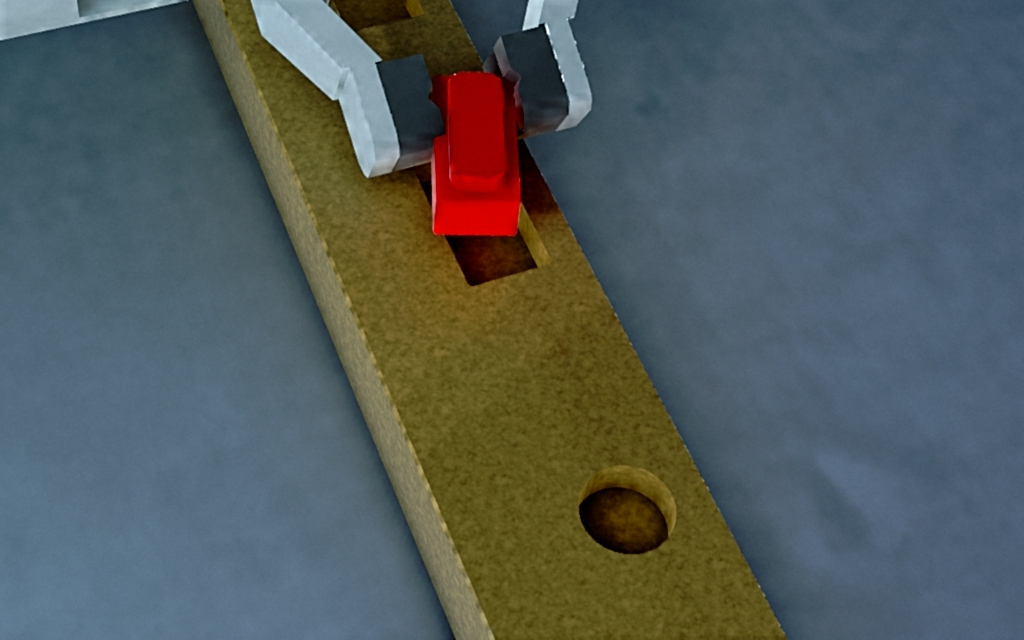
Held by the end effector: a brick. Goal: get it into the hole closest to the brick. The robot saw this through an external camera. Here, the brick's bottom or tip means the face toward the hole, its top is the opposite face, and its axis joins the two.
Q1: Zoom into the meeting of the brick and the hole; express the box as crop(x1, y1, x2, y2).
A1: crop(330, 50, 640, 360)
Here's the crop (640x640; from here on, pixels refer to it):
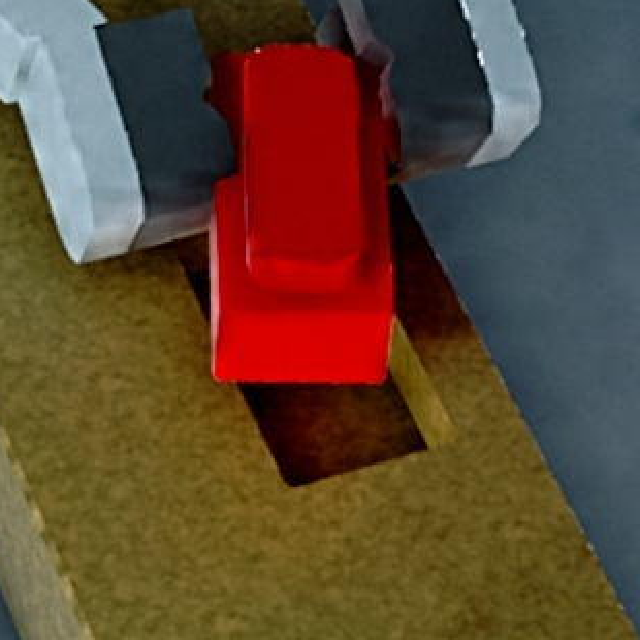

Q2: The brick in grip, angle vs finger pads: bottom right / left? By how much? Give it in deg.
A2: 0°

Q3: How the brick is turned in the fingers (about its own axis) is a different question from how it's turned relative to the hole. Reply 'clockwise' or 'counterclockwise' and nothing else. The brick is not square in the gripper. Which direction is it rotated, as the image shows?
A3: clockwise

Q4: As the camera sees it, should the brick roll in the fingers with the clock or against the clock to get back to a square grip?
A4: against the clock

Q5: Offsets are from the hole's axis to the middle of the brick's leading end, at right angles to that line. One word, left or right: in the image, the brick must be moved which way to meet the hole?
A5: right

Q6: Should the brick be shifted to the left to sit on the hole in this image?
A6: No

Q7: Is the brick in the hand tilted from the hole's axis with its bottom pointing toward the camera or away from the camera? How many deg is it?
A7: toward, 1°

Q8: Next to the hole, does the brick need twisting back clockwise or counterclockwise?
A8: counterclockwise

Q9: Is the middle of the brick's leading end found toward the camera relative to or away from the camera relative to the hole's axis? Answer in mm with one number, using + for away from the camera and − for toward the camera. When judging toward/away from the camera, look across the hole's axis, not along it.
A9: 3

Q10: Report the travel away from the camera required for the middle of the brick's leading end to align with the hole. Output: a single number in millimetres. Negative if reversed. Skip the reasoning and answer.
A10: -3

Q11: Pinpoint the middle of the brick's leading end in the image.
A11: [294, 249]

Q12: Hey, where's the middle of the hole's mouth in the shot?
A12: [309, 331]

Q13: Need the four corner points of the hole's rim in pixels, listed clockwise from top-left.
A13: [163, 227], [328, 184], [460, 439], [288, 489]

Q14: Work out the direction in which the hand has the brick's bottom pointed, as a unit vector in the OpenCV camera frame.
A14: [-0.08, 0.56, 0.82]

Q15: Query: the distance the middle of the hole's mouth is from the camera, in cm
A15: 31.4 cm

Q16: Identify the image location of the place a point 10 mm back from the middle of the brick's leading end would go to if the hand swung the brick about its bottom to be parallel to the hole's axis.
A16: [301, 181]
